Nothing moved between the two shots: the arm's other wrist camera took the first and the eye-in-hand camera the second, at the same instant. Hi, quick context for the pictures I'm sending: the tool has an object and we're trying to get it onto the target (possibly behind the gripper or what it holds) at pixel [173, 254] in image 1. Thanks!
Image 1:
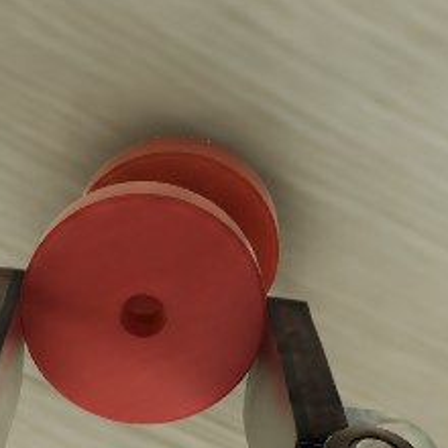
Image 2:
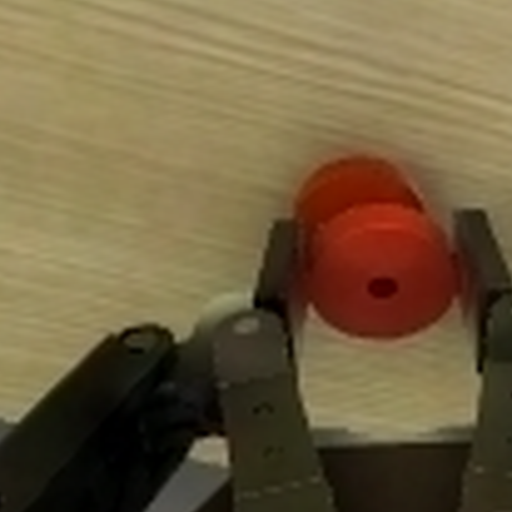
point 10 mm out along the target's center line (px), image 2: (363,250)
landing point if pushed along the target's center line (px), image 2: (373,230)
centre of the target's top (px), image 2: (360,231)
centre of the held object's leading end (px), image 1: (144,294)
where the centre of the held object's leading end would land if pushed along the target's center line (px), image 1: (152,251)

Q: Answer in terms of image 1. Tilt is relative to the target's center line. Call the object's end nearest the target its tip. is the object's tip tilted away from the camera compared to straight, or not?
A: yes
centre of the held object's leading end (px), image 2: (379,261)
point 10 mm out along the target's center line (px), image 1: (169,280)

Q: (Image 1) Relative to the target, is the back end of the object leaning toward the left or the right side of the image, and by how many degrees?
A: Toward the right side, 3 degrees

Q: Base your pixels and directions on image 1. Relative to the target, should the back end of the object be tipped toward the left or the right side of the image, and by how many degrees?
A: Toward the left side, 3 degrees
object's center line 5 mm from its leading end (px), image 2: (381,274)
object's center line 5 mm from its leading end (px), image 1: (143,304)

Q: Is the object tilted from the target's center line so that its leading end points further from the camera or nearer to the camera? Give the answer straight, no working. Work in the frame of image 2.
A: nearer
